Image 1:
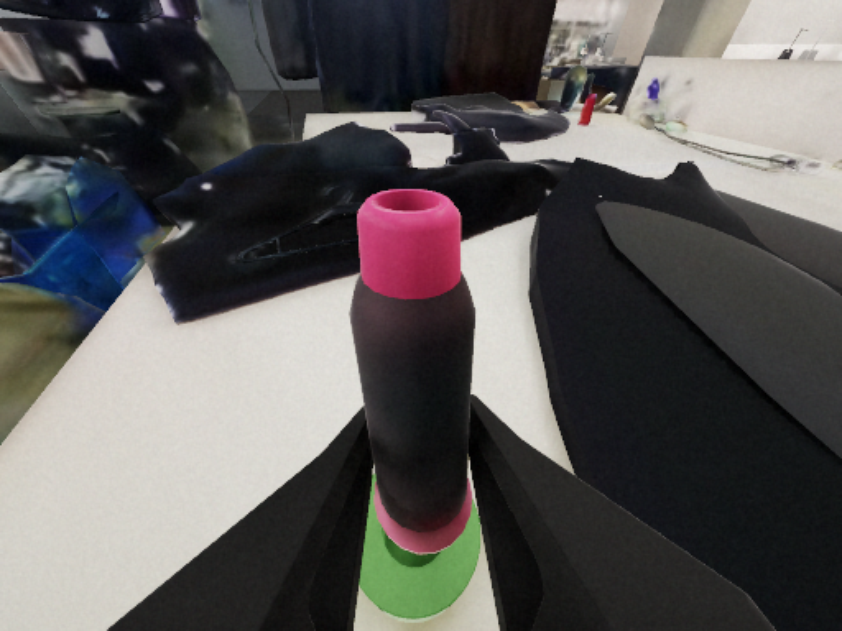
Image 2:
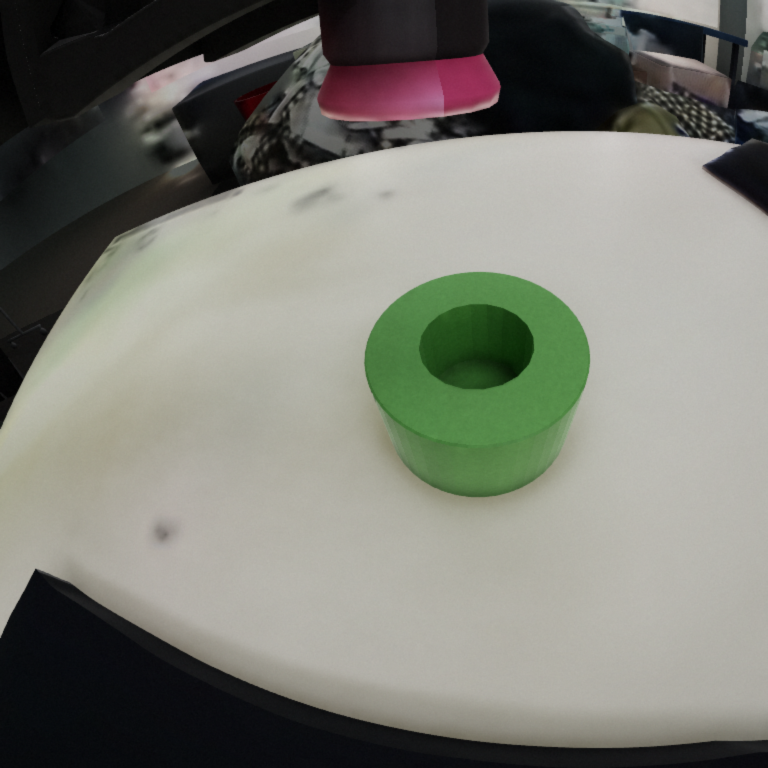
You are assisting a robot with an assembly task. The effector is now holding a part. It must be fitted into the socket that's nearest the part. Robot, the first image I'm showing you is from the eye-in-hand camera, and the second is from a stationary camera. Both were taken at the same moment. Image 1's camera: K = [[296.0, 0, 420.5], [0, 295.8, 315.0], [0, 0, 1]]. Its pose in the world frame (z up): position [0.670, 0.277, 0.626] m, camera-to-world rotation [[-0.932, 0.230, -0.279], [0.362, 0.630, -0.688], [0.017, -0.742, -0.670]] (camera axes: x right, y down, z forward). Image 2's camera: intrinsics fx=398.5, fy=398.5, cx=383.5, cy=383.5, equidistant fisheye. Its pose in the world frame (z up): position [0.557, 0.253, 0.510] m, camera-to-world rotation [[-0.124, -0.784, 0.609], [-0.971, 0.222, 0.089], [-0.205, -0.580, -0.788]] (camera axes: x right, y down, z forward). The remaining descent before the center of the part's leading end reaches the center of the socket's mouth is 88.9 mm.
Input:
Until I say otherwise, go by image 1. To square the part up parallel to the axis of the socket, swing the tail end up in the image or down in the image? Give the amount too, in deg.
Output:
down, 5 deg
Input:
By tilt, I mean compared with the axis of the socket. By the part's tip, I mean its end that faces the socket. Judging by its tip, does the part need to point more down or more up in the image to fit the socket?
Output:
up
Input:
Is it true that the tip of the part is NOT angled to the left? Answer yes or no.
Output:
yes
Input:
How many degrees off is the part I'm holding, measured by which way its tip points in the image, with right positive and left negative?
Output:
2°
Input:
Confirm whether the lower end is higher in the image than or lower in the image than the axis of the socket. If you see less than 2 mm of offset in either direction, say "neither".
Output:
lower
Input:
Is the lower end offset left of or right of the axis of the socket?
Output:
right
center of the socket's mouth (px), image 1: [414, 524]
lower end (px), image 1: [423, 494]
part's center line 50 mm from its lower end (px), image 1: [421, 426]
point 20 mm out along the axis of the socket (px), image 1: [414, 515]
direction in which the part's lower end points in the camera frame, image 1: [0.01, 0.80, 0.61]
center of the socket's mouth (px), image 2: [476, 342]
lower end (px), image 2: [409, 98]
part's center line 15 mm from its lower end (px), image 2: [402, 37]
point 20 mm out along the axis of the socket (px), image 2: [474, 303]
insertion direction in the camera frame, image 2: [0.20, 0.58, 0.79]
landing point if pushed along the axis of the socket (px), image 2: [449, 348]
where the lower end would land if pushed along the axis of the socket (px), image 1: [419, 543]
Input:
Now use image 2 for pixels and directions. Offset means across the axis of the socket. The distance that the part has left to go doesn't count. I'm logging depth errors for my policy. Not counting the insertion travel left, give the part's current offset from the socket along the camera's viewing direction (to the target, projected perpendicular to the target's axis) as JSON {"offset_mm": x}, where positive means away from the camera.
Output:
{"offset_mm": -2}
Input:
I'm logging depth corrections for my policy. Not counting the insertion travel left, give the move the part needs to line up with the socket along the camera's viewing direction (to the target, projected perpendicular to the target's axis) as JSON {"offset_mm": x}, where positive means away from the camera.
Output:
{"offset_mm": 2}
